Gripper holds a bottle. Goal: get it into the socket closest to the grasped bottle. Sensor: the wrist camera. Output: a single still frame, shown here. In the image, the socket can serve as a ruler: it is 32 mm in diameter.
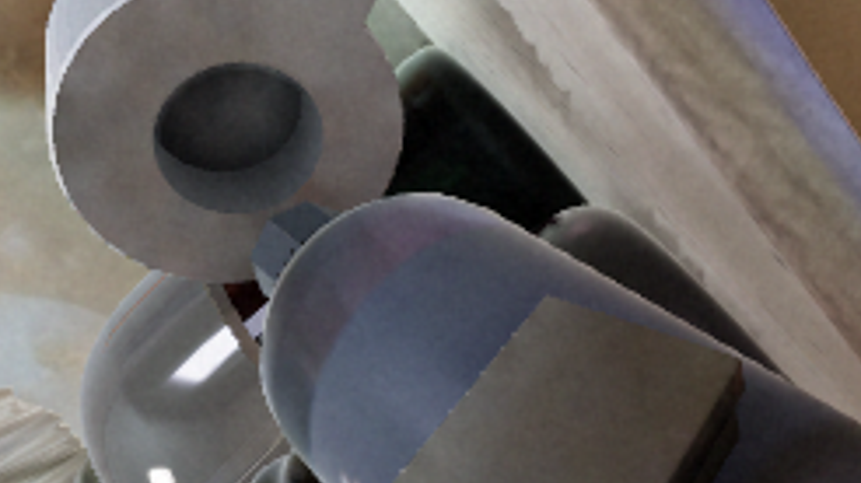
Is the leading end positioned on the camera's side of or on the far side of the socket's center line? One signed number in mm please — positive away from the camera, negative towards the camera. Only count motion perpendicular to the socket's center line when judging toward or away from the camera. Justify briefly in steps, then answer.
Leading end at [301, 251], socket at [241, 141]
Gap along the axis ≈ 19.3 mm
Pushed straight in, it lands at [279, 203]
Its miss has a component of 70.8 px away from the camera
Scale that way ≈ 4.47 px/mm
Offset = 70.8 / 4.47 = 15.8 mm
=> 15.8
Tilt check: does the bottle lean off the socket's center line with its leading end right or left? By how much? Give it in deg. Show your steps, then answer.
Leading end at [301, 251]
30 mm back along its center line: [388, 322]
If it were straight, that would be at [344, 347]
The difference has a component of 51.0 px right
At about 6.14 px/mm, that's 51.0 / 6.14 = 8.3 mm
Its back end leans asin(8.3 / 30) = 16° that way, so its leading end points left
=> 16 degrees left
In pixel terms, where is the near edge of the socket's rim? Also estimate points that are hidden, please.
[209, 67]
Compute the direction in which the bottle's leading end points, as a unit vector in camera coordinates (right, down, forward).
[-0.65, -0.41, 0.64]
